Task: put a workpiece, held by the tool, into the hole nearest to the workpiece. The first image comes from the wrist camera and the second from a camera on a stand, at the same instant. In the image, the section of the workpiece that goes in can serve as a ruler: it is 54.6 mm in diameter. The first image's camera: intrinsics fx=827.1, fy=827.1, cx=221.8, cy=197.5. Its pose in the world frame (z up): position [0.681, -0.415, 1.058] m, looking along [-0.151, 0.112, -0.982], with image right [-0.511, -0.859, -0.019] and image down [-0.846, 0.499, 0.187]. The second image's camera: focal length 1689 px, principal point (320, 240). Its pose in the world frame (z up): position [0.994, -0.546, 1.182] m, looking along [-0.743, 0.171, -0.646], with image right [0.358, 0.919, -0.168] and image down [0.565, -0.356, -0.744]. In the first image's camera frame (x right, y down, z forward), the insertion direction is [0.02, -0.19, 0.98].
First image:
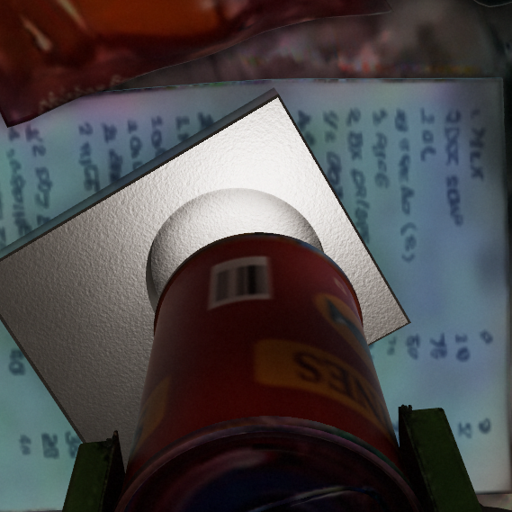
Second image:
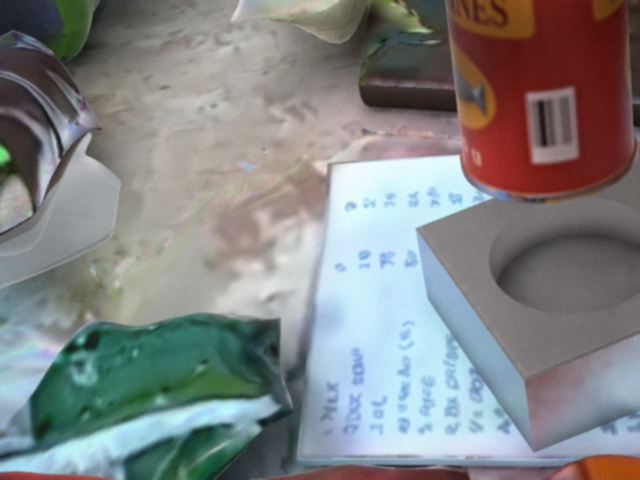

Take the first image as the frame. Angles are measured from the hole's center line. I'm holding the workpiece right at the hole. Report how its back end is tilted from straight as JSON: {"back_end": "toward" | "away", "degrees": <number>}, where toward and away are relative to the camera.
{"back_end": "away", "degrees": 8}
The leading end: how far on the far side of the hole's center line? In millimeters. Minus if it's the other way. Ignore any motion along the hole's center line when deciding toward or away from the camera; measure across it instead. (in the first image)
3.0
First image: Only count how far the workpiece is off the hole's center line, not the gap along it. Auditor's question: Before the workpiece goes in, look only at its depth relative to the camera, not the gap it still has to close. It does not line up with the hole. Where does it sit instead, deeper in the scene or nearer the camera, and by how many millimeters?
Deeper in the scene, 3.0 mm
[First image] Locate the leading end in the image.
(257, 327)
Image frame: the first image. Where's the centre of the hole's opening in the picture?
(236, 277)
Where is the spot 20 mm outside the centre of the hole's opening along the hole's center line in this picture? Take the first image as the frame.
(236, 296)
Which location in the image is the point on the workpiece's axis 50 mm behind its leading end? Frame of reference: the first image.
(263, 441)
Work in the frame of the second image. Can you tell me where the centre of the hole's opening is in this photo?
(575, 253)
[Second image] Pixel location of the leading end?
(548, 157)
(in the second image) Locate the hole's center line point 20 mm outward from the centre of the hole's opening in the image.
(570, 206)
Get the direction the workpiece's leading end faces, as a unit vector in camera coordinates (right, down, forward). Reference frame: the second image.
[0.14, 0.83, 0.54]
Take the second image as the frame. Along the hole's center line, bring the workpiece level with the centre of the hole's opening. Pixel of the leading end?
(557, 247)
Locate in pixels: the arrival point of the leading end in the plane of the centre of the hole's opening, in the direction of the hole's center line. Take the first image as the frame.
(255, 286)
